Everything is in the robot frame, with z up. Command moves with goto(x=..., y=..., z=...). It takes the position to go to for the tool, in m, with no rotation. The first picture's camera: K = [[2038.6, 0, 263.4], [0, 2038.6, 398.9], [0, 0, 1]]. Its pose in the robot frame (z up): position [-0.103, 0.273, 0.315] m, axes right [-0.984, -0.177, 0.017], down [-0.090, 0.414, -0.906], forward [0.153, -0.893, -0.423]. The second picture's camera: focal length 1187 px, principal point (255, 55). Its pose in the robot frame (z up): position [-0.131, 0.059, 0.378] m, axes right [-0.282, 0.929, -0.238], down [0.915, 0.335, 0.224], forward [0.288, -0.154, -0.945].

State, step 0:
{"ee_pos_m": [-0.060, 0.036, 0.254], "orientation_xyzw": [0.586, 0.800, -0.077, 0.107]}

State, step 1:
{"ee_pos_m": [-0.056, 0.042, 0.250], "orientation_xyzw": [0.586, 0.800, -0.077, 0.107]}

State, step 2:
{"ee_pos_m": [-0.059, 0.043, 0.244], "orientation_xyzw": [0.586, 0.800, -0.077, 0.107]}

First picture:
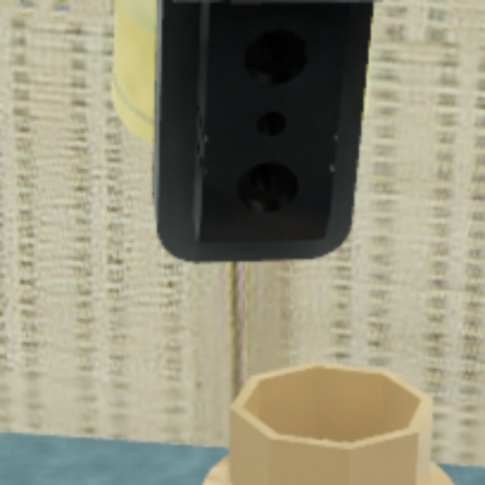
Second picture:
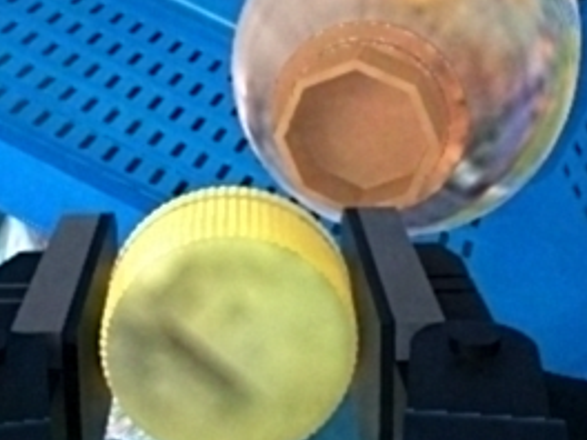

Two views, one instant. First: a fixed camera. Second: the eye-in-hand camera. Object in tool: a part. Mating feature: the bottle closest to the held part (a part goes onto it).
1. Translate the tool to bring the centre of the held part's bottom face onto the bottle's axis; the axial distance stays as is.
goto(x=-0.072, y=0.049, z=0.244)

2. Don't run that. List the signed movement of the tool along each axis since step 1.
[-0.003, 0.001, -0.006]

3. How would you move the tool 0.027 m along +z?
goto(x=-0.059, y=0.043, z=0.271)
